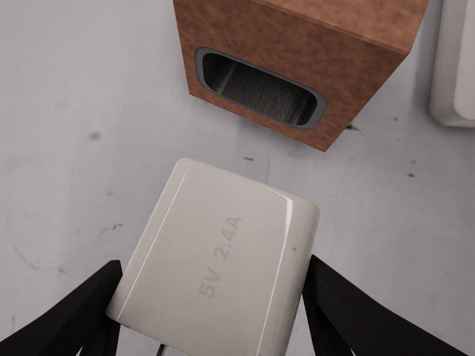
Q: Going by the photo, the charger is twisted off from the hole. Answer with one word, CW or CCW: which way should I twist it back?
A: CW
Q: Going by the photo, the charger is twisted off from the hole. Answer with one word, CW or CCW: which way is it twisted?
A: CCW
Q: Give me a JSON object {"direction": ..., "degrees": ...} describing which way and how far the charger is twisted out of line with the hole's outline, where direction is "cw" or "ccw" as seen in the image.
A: {"direction": "ccw", "degrees": 2}
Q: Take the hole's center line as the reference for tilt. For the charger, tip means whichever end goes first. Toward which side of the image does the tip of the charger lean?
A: Left
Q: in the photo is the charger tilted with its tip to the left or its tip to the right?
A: left
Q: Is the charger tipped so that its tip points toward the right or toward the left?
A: Its tip points toward the left.
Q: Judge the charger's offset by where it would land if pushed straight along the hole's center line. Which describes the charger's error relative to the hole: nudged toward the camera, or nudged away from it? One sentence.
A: It's nudged toward the camera.
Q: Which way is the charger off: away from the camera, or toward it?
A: toward
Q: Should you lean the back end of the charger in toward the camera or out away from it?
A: away
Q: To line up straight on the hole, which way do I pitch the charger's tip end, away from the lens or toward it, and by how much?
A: Toward the lens, 6°
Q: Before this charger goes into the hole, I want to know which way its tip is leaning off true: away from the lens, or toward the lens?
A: Away from the lens
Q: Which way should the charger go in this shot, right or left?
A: It should go left.
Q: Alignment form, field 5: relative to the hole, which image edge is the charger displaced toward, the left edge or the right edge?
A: Right edge
